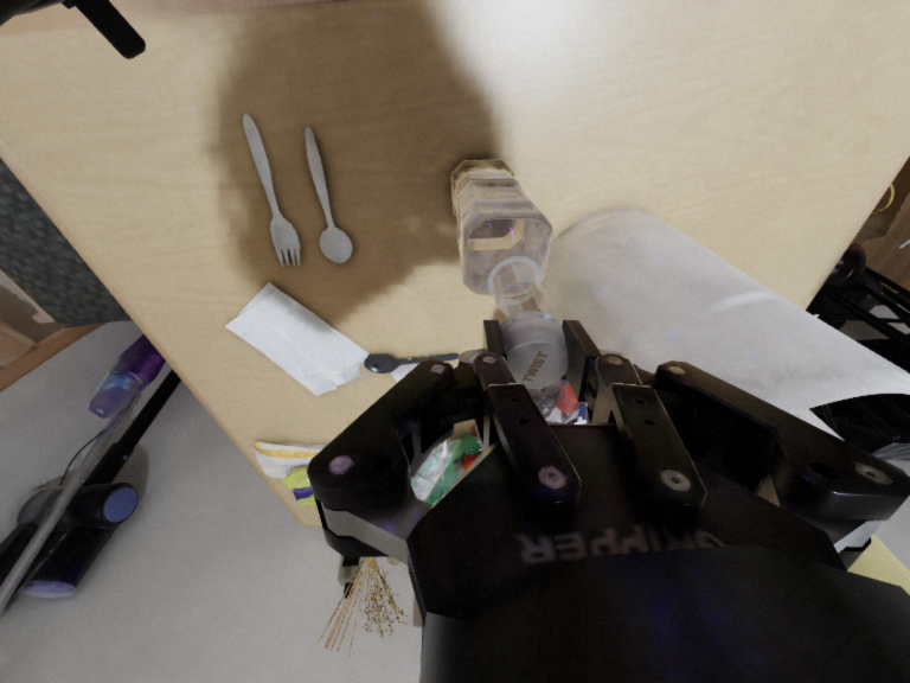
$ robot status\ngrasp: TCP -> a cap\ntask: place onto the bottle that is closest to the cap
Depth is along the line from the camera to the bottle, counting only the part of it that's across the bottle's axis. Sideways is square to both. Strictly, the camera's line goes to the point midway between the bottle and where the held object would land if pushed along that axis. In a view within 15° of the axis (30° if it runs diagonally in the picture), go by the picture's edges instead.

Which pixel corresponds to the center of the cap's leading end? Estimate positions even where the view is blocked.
[528, 336]
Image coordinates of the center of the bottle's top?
[521, 299]
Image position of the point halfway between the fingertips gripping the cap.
[528, 337]
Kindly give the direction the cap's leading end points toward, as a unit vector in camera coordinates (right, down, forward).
[0.03, -0.65, 0.76]
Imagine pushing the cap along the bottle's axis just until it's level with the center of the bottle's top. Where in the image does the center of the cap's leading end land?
[517, 303]
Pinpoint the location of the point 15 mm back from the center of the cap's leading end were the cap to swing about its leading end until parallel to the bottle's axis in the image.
[535, 356]
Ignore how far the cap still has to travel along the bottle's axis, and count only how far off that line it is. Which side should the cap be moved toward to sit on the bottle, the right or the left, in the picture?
right
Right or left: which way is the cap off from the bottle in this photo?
It's off to the left.
